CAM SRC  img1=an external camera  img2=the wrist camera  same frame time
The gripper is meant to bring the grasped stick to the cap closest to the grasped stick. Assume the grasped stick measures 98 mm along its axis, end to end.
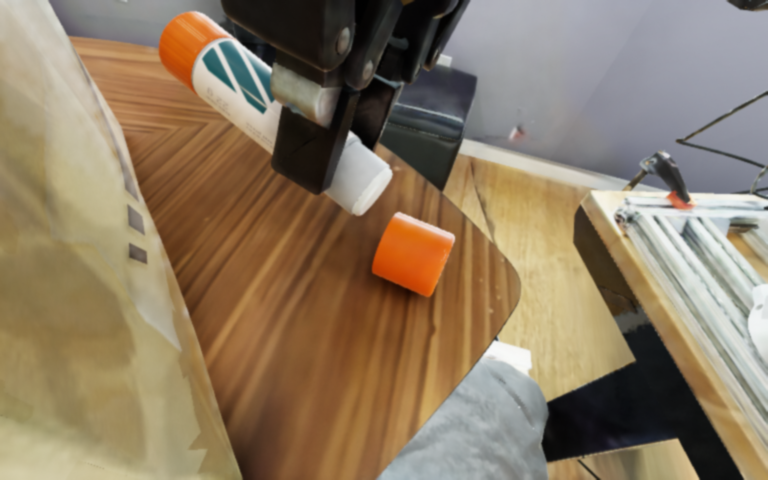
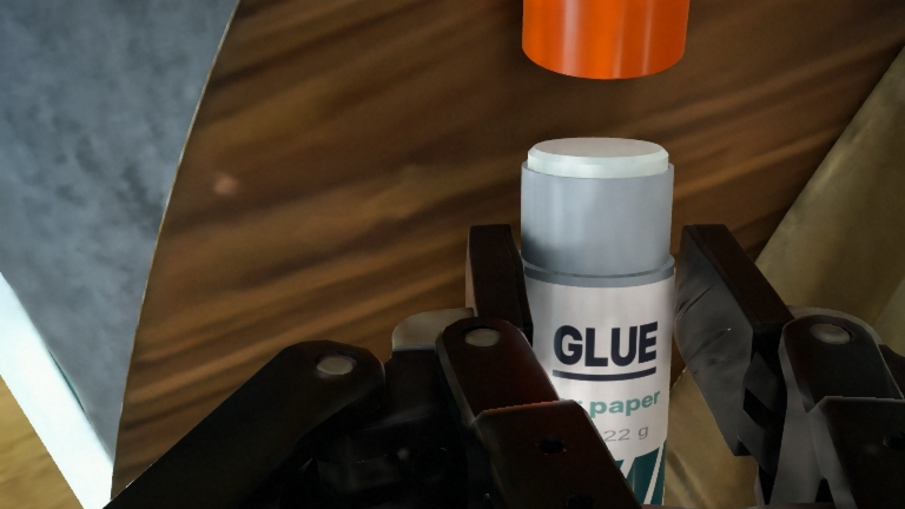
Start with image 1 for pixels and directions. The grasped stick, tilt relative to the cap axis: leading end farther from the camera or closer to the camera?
farther
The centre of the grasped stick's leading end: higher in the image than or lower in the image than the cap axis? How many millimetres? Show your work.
Leading end at (376, 195), cap at (386, 242)
Gap along the axis ≈ 9.8 mm
Pushed straight in, it lands at (399, 204)
Its miss has a component of 40.6 px up in the image
Scale that way ≈ 2.48 px/mm
Offset = 40.6 / 2.48 = 16.4 mm
So: higher, 16.4 mm
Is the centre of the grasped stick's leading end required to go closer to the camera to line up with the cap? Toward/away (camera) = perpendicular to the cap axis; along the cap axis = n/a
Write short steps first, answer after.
Image 1: leading end at (376, 195), cap at (386, 242)
Image 2: leading end at (597, 145), cap at (602, 47)
Let g be the gap along the axis, d the offset away from image 1's camera, and s the offset downward in image 1
s ≈ -16.4 mm
In image 1 it looks 10.8 mm out along the axis: 0.99 g - 0.17 d - 0.01 s = 10.8
In image 2 it looks 0.2 mm across the axis (right is positive): -0.95 d + 0.32 s = 0.2
Solving: g = 9.8 mm, d = -5.7 mm
So: no
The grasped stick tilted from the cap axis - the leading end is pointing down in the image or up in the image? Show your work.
Leading end at (376, 195)
50 mm back along its center line: (279, 118)
If it were straight, that would be at (270, 153)
The difference has a component of 34.1 px up in the image
At about 2.43 px/mm, that's 34.1 / 2.43 = 14.0 mm
Its rear end leans asin(14.0 / 50) = 16° that way, so its leading end points down in the image
So: down
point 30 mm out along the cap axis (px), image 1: (322, 216)
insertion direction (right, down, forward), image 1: [0.91, 0.38, -0.18]
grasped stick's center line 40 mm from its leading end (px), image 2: (591, 377)
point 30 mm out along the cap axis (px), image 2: (593, 200)
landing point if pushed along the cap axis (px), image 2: (601, 88)
